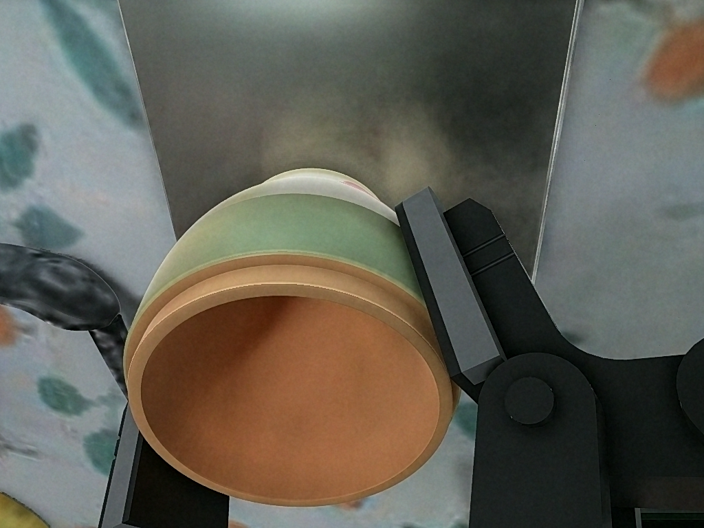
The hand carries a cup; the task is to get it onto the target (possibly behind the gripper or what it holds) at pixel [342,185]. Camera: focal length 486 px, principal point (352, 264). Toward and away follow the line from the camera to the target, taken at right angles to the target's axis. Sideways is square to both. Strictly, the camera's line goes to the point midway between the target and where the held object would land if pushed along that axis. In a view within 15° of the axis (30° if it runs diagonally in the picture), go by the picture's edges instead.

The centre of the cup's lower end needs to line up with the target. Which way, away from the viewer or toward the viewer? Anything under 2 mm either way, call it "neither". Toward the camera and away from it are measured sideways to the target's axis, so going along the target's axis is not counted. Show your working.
Leading end at (314, 241), target at (342, 185)
Gap along the axis ≈ 8.4 mm
Pushed straight on, it lands at (321, 227)
Its miss has a component of 47.0 px away from the viewer
Scale that way ≈ 3.42 px/mm
Offset = 47.0 / 3.42 = 13.7 mm
Answer: Toward
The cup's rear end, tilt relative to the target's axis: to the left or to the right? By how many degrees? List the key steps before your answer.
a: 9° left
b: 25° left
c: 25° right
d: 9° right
Leading end at (314, 241)
50 mm back along its center line: (295, 388)
If it were straight, that would be at (251, 378)
The difference has a component of 43.6 px to the right
At about 5.92 px/mm, that's 43.6 / 5.92 = 7.4 mm
Its rear end leans asin(7.4 / 50) = 9° that way, so its leading end points to the left
Answer: d
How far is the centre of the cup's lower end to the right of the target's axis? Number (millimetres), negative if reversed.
-0.5
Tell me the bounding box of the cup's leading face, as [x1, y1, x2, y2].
[235, 166, 393, 304]
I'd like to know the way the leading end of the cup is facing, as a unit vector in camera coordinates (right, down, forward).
[0.00, -0.54, 0.84]
